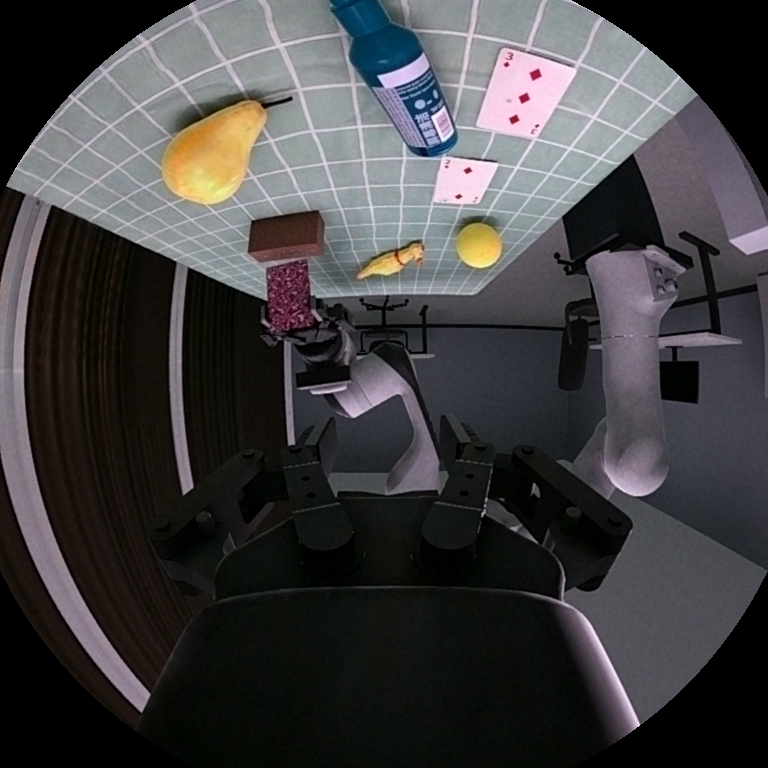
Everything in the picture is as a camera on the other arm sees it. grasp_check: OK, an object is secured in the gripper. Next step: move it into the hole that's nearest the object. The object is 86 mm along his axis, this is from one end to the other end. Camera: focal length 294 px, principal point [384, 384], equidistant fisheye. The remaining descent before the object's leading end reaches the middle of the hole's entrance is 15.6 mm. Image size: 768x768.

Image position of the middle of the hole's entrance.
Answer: [288, 253]
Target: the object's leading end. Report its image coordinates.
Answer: [286, 262]
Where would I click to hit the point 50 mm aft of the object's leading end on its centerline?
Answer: [289, 300]
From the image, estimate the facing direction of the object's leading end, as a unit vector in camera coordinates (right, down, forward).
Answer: [-0.14, -0.99, -0.05]
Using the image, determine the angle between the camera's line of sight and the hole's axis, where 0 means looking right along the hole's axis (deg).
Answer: 67°
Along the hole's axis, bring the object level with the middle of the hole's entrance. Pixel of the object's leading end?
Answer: [286, 251]
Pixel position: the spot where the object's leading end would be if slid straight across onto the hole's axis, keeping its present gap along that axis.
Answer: [287, 264]
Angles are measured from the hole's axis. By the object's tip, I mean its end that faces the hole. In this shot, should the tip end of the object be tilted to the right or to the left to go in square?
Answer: It should be tilted to the right.
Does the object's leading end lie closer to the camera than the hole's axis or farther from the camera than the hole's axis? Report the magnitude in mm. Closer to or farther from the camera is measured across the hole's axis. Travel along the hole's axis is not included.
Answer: Can't tell exactly from this view: probably between 15.0 mm closer and 0.0 mm. A closer look or another angle would help.
